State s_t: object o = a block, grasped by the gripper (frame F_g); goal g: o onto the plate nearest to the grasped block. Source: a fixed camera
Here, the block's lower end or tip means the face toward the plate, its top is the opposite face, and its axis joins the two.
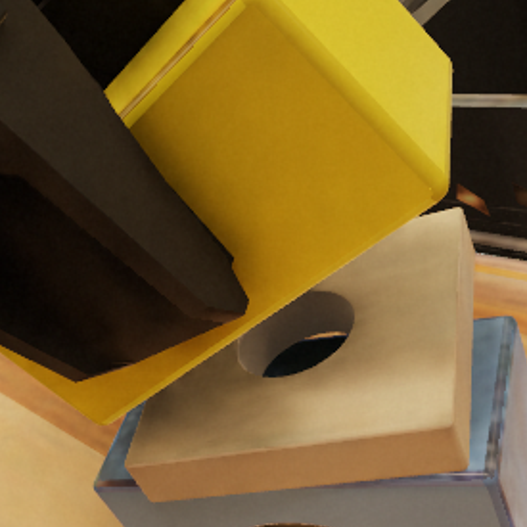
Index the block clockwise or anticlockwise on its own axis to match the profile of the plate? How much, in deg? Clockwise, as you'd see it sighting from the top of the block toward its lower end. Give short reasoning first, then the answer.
Across its lower end, its midline runs from [127, 366] to [457, 124]
Matched to the plate, that would run from [128, 364] to [457, 126]
So it's rolled about 1° anticlockwise
So: 1° clockwise
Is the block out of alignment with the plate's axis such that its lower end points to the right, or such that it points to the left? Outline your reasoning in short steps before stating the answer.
Lower end at [264, 266]
10 mm back along its center line: [209, 217]
If it were straight, that would be at [234, 205]
The difference has a component of 28.4 px to the left
At about 7.96 px/mm, that's 28.4 / 7.96 = 3.6 mm
Its top leans asin(3.6 / 10) = 21° that way, so its lower end points to the right
So: right
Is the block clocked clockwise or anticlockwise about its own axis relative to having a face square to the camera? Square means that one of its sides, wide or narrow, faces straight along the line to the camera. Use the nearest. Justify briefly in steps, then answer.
Across its lower end, its midline runs from [127, 366] to [457, 124]
Square to the camera, that would run from [117, 433] to [425, 82]
So it's rolled about 33° clockwise
So: clockwise
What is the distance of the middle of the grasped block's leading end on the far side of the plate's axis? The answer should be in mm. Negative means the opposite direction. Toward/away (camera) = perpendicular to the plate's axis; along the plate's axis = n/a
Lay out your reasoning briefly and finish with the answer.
Lower end at [264, 266], plate at [296, 331]
Gap along the axis ≈ 12.5 mm
Pushed straight on, it lands at [297, 335]
Its miss has a component of 3.4 px nearer to the camera
Scale that way ≈ 4.19 px/mm
Offset = 3.4 / 4.19 = 0.8 mm
So: -0.8
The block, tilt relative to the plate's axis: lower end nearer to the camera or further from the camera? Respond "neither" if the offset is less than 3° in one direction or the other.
nearer
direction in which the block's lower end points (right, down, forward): [0.74, 0.57, 0.37]
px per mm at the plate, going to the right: 7.1
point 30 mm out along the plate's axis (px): [209, 152]
